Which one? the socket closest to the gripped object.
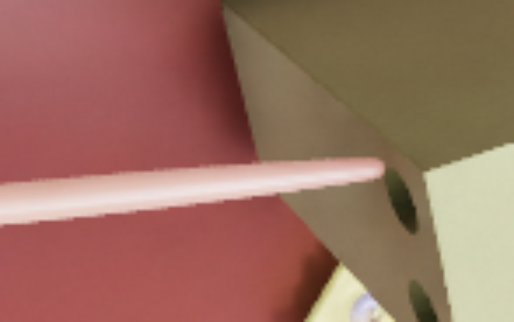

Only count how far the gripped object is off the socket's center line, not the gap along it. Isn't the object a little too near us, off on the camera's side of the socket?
Yes
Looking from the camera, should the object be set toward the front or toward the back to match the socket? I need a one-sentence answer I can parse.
It should be set toward the back.
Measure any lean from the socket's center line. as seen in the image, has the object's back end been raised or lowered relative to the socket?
it's been raised.
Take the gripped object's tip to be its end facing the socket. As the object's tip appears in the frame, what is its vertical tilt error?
Tip tilted down
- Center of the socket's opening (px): [401, 200]
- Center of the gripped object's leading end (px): [381, 167]
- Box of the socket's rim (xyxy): [384, 166, 418, 234]
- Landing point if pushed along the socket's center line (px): [392, 163]
